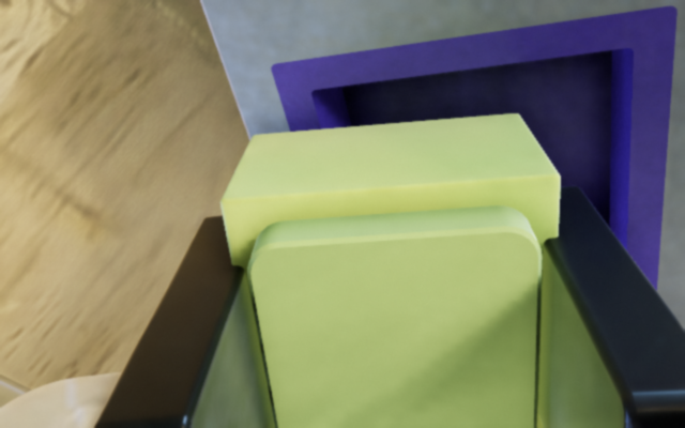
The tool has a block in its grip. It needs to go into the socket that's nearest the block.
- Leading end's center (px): [392, 242]
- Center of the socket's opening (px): [478, 197]
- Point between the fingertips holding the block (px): [394, 268]
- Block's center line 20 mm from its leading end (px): [398, 334]
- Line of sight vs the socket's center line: 37°
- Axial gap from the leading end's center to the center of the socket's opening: 5.9 mm
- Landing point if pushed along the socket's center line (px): [396, 213]

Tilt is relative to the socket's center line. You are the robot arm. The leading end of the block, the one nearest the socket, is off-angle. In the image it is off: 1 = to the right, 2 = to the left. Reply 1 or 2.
2

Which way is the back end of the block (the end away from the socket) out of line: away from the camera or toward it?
Toward it

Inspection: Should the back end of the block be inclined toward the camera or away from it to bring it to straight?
The back end should be inclined 13° away from the camera.

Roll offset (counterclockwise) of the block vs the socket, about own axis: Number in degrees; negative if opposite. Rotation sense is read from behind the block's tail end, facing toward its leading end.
-6

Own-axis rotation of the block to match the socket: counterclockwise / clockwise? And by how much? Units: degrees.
Counterclockwise, 6°

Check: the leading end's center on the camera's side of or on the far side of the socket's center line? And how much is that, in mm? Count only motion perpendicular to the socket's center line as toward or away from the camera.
Far side, 3.7 mm
